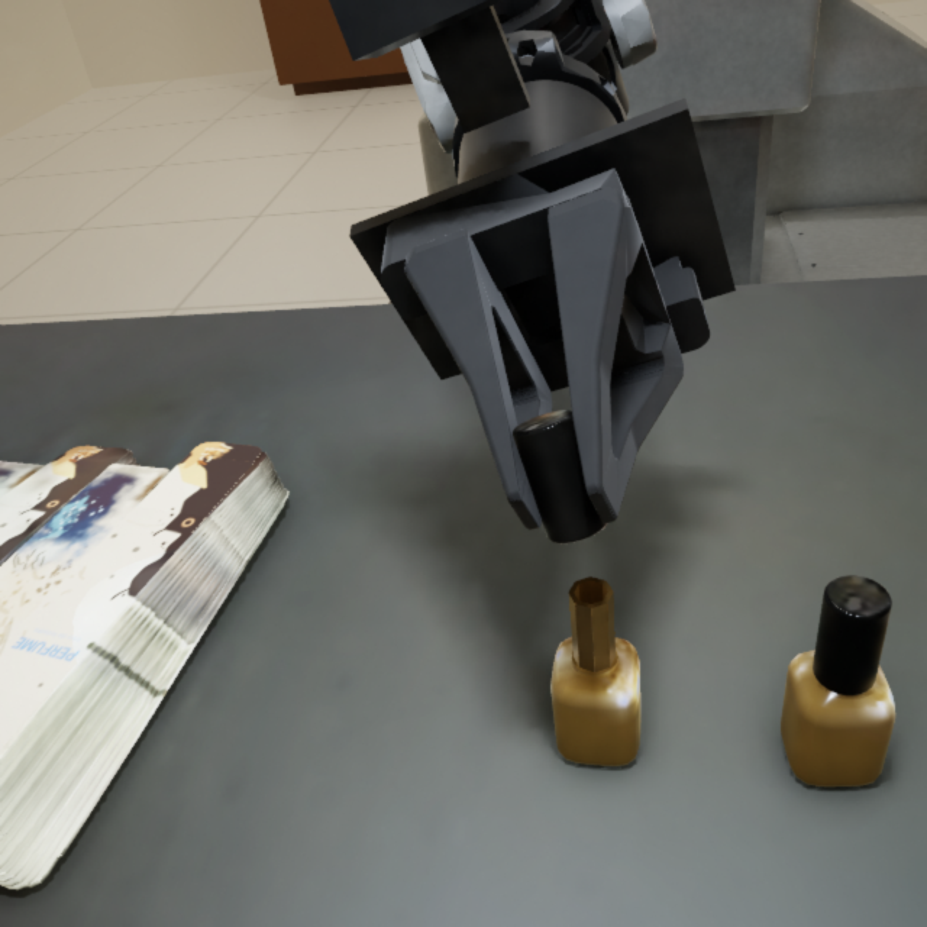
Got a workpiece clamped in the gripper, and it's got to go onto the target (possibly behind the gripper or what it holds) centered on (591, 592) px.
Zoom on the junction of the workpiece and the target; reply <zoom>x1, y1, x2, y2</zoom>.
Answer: <zoom>410, 350, 790, 730</zoom>
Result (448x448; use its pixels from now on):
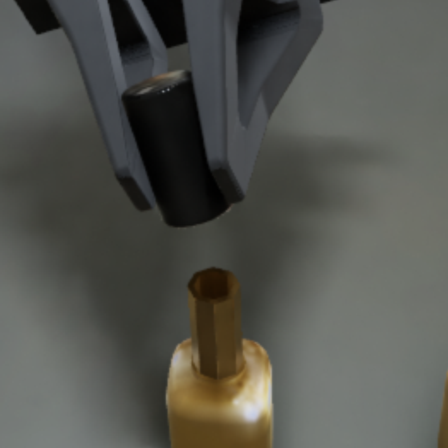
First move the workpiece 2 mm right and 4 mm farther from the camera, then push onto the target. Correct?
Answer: No. Swing the workpiece's tail end 14 deg right and 20 deg closer to the camera, pivoting on its lower end. Then make that move, and guide it straight on.
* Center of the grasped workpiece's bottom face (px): x=199, y=212
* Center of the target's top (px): x=213, y=285
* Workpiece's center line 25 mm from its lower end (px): x=162, y=103
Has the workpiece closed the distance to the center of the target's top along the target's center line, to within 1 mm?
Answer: No
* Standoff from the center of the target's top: 25 mm
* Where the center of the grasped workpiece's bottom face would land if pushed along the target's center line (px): x=204, y=298
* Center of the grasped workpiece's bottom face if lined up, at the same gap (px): x=209, y=200
